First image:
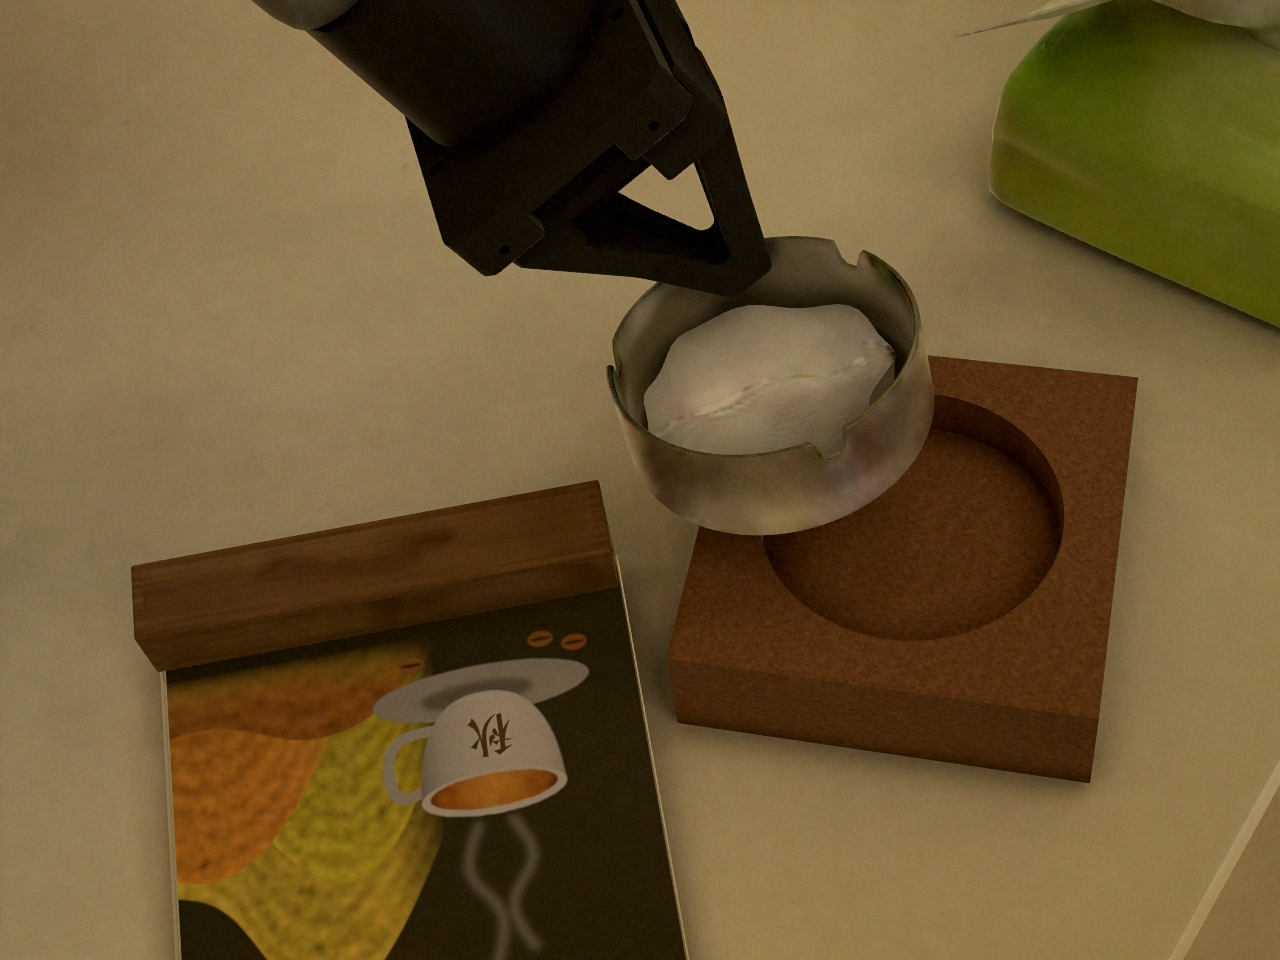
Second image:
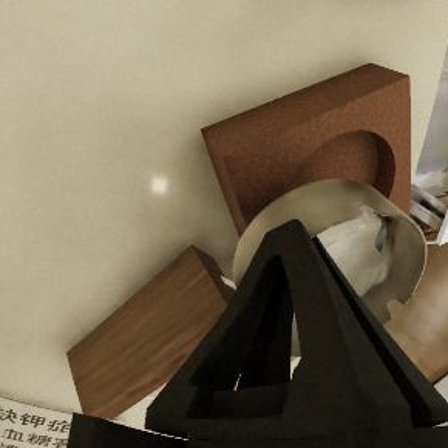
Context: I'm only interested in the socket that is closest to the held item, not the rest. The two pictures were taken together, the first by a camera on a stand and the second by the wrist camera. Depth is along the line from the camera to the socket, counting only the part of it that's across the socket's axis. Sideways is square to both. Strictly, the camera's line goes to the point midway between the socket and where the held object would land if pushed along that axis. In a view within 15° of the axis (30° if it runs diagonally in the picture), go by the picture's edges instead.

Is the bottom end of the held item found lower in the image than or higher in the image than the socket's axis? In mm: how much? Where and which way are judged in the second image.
29.5 mm lower
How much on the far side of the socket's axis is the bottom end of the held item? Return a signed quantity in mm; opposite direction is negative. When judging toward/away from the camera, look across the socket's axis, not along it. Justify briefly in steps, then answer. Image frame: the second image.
The second image: leading end at (317, 253), socket at (342, 198)
The first image: leading end at (782, 422), socket at (910, 511)
Let g be the gap along the axis, d the offset away from the second image's camera, and s the offset downward in the second image
s ≈ 29.5 mm
In the second image it looks 8.0 mm out along the axis: 0.77 g + 0.63 d - 0.06 s = 8.0
In the first image it looks 23.7 mm out along the axis: 0.58 g - 0.78 d - 0.24 s = 23.7
Solving: g = 28.0 mm, d = -18.7 mm
=> -18.7
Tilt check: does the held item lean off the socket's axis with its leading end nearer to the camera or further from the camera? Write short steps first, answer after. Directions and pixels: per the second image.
Leading end at (317, 253)
10 mm back along its center line: (326, 266)
If it were straight, that would be at (329, 266)
The difference has a component of 1.8 px nearer to the camera
At about 1.24 px/mm, that's 1.8 / 1.24 = 1.5 mm
Its rear end leans asin(1.5 / 10) = 9° that way, so its leading end points further from the camera
=> Further
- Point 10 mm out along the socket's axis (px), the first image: (910, 490)
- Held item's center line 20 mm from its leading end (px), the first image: (768, 369)
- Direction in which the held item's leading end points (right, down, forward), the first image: [0.23, 0.67, 0.71]
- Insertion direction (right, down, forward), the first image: [0.11, 0.59, 0.80]
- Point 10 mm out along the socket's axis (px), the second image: (353, 207)
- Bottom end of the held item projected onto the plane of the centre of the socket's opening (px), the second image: (287, 222)
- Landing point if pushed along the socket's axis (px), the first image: (787, 484)
